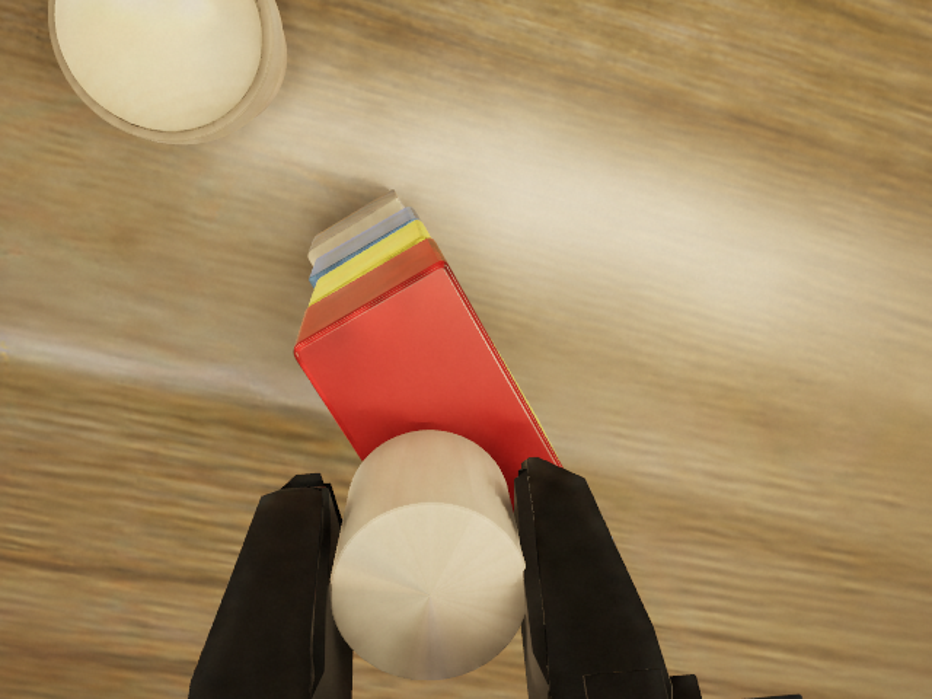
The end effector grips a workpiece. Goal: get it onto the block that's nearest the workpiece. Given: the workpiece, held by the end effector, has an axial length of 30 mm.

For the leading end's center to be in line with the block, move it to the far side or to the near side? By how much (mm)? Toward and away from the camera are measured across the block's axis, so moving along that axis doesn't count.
near side, 9.0 mm
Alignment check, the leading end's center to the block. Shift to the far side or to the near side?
near side
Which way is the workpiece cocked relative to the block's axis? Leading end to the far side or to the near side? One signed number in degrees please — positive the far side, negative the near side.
1.7
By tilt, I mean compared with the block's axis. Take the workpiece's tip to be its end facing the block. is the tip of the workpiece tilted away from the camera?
yes
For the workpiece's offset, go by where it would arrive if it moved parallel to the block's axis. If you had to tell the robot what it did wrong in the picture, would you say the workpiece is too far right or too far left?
I'd say it's too far left.
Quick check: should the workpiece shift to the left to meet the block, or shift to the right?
It should shift to the right.
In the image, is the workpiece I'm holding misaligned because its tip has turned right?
Yes
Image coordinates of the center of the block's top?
(454, 449)
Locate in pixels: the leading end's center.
(428, 505)
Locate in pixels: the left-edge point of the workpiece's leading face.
(349, 519)
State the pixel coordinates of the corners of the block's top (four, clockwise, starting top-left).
(286, 348), (445, 258), (604, 539), (461, 617)
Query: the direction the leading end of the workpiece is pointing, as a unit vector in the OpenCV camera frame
[-0.05, -0.25, 0.97]
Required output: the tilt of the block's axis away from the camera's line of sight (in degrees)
23.1°
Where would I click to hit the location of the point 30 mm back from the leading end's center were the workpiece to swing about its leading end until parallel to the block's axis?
(442, 597)
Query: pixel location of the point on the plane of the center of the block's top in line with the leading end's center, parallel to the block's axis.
(428, 501)
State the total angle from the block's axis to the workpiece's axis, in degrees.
3.6°
